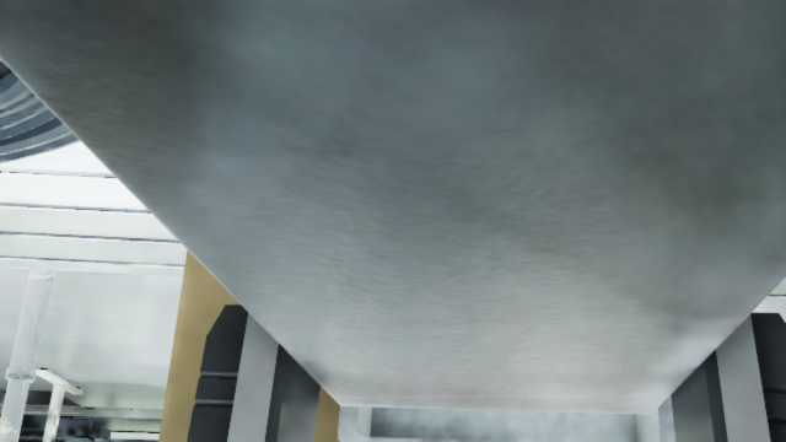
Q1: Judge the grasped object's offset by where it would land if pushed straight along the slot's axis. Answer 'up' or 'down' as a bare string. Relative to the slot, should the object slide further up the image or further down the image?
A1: down
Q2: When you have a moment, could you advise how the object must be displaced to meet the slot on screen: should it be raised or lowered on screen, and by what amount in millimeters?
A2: Lowered, 2.1 mm
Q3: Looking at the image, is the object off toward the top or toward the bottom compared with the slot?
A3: It's off toward the top of the image.
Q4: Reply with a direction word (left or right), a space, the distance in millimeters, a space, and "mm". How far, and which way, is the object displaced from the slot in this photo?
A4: left 2.9 mm
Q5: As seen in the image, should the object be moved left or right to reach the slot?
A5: Right
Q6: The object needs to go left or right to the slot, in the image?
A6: Right
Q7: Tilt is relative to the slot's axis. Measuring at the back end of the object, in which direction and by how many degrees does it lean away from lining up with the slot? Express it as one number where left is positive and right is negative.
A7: +4°
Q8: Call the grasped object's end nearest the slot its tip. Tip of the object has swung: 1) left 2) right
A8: 2
